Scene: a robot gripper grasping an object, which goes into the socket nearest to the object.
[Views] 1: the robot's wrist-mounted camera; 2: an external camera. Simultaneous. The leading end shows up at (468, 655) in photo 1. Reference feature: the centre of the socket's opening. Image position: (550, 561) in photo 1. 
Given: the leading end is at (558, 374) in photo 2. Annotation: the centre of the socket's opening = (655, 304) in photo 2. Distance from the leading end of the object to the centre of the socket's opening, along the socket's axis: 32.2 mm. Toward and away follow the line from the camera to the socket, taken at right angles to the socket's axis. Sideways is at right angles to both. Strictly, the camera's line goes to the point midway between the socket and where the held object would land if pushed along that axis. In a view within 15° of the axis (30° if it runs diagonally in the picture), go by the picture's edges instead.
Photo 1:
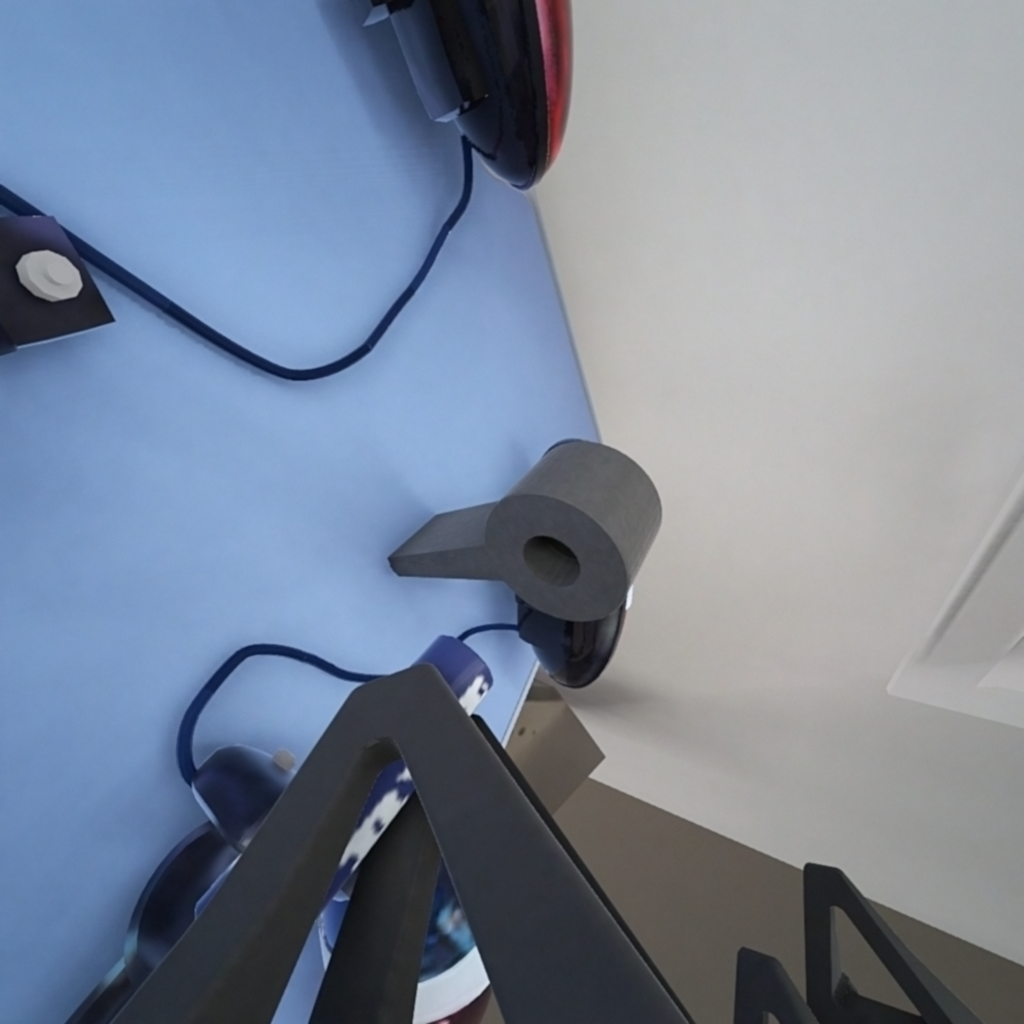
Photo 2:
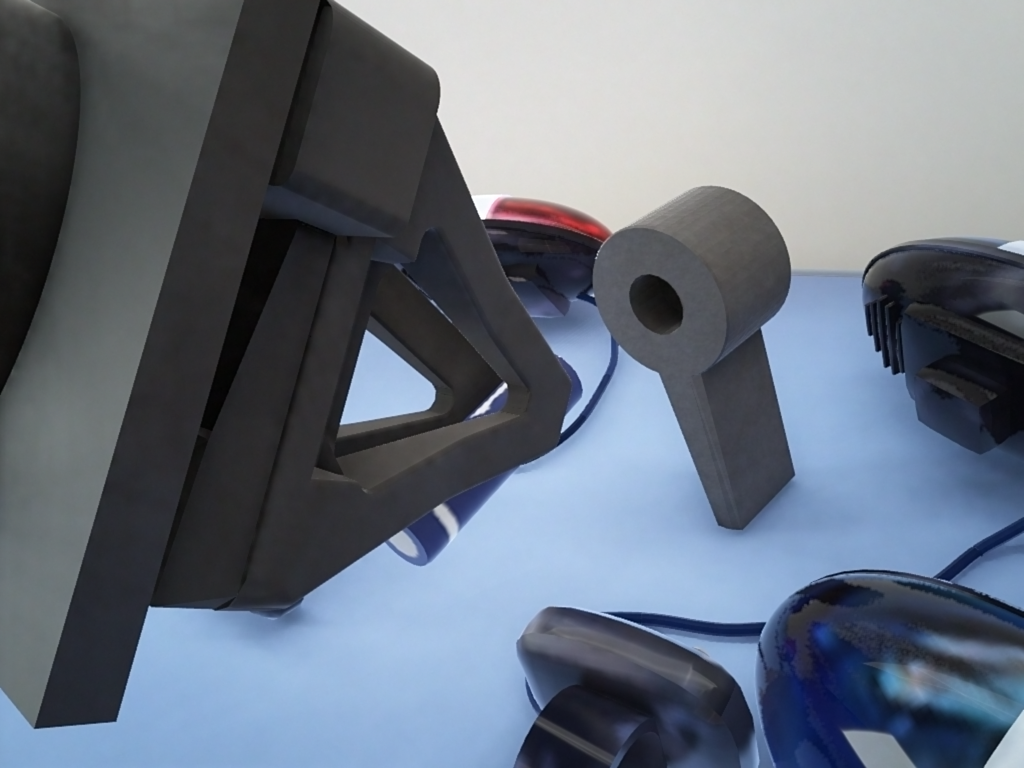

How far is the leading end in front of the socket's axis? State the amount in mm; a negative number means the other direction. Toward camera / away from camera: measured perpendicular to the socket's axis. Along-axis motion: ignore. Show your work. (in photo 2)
Photo 2: leading end at (558, 374), socket at (655, 304)
Photo 1: leading end at (468, 655), socket at (550, 561)
Let g be the gap along the axis, d the offset away from photo 2's camera, and s the offset downward in photo 2
s ≈ 0.4 mm
In photo 2 it looks 24.5 mm out along the axis: 0.71 g + 0.7 d = 24.5
In photo 1 it looks -2.2 mm across the axis (right is positive): -0.96 d - 0.29 s = -2.2
Solving: g = 32.4 mm, d = 2.2 mm
So: -2.2

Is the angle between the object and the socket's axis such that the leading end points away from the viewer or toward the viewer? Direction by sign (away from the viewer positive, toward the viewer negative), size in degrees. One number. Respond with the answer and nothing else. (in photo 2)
0

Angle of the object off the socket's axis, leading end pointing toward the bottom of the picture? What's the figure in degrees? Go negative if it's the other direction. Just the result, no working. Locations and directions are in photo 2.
-9
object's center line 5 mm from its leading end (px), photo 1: (452, 675)
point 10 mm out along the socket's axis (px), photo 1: (531, 588)
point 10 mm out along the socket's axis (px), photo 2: (628, 323)
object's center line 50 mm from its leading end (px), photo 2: (399, 538)
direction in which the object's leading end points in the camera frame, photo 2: [0.59, -0.59, 0.55]
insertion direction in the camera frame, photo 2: [0.69, -0.46, 0.55]
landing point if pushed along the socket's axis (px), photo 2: (651, 310)
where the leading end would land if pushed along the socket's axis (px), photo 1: (544, 555)

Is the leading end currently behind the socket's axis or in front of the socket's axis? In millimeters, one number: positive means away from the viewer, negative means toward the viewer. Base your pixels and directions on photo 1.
-0.2
